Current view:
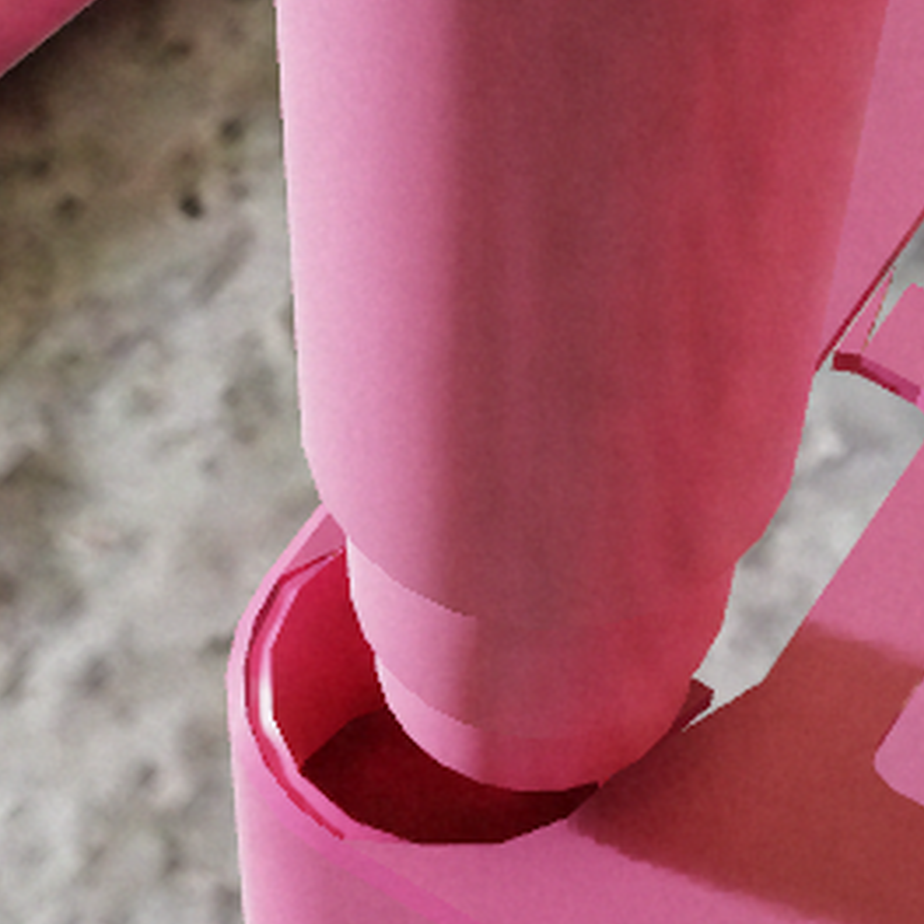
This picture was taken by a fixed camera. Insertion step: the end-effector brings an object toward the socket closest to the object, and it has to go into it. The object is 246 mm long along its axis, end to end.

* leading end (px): (534, 648)
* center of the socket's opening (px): (456, 679)
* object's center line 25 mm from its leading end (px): (551, 405)
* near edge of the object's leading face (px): (524, 791)
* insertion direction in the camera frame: [0.00, 0.45, 0.89]
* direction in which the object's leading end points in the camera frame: [0.01, 0.44, 0.90]
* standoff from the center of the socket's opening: 3 mm
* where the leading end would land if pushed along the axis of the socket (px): (532, 674)
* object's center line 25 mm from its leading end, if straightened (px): (559, 401)
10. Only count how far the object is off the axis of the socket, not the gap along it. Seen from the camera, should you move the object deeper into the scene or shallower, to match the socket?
Shallower
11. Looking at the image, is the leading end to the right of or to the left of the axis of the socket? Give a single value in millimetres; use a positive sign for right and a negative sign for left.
+4
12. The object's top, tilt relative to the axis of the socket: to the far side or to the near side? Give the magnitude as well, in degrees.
0.7 deg to the near side
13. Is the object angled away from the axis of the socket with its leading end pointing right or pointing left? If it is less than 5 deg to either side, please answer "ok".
ok
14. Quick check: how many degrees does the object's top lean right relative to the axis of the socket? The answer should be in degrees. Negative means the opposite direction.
-0.9
